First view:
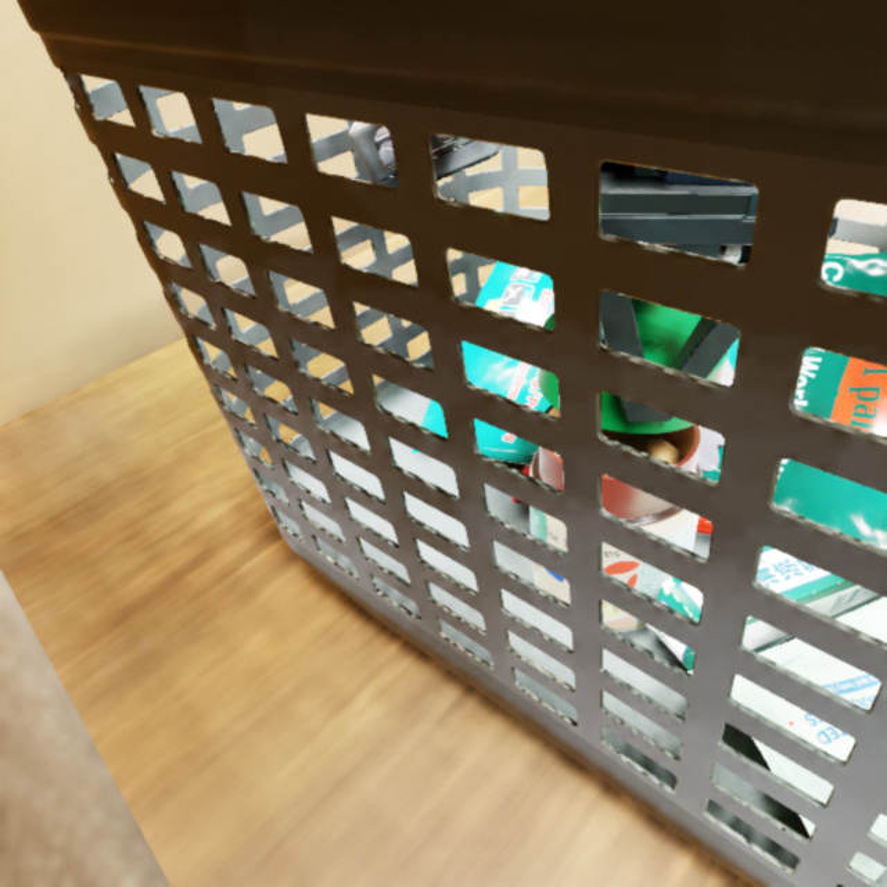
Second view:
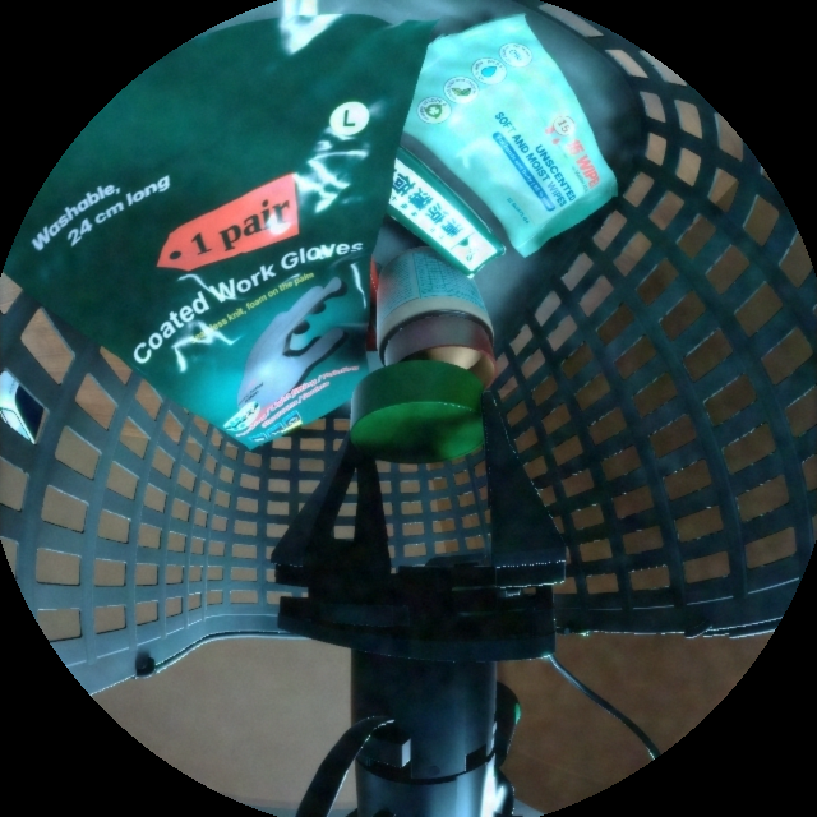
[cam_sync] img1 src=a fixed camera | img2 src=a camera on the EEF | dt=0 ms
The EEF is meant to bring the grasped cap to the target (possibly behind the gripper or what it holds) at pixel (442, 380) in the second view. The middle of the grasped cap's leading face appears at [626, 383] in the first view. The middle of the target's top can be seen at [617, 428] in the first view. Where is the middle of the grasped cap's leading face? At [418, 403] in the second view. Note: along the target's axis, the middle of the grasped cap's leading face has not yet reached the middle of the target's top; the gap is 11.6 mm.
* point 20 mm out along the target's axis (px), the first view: [621, 384]
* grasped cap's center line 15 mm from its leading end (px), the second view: [420, 429]
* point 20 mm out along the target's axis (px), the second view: [448, 414]
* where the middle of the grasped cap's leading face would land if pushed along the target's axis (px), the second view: [416, 383]
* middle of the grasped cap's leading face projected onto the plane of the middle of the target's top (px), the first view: [624, 407]

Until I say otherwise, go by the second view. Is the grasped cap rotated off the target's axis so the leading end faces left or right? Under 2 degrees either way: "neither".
right

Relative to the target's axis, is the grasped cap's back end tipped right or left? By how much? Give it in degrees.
left, 3 degrees

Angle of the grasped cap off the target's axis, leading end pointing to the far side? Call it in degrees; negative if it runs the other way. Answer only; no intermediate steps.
4

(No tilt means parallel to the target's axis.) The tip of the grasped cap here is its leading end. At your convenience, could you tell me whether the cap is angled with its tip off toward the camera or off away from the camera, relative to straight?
Away

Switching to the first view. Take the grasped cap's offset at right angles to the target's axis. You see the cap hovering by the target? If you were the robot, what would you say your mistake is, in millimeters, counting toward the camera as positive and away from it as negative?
-13.8 mm
